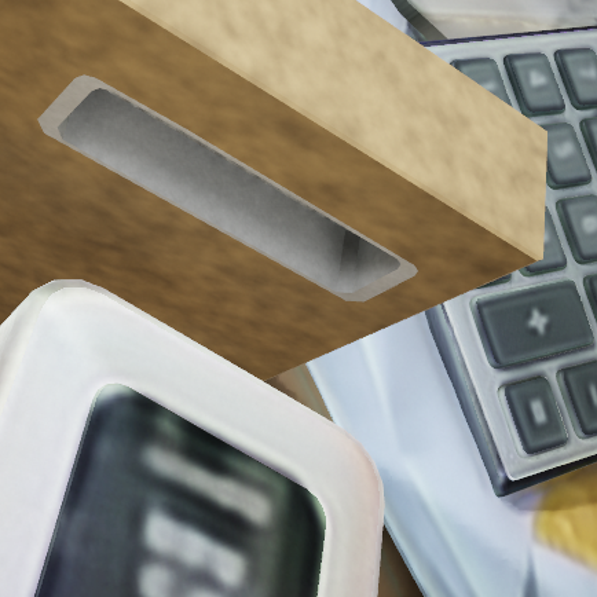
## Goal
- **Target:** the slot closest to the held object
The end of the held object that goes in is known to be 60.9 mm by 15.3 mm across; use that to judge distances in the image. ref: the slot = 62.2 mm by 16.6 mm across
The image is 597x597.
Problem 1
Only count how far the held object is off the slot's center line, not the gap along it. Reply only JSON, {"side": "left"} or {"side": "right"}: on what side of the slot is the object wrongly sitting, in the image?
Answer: {"side": "right"}
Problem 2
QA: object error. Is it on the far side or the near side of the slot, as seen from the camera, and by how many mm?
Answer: Near side, 5.1 mm
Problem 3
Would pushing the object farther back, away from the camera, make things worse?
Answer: No
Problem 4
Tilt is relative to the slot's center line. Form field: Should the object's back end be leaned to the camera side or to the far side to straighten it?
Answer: The back end should be leaned 8° to the far side.
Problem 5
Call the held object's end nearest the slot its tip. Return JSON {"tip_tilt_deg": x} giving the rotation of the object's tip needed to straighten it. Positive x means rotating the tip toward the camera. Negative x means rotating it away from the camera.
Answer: {"tip_tilt_deg": 8}
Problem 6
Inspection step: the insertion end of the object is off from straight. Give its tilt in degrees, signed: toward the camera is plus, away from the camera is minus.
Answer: -8°
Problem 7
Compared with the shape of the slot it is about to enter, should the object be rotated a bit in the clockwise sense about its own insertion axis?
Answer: Yes
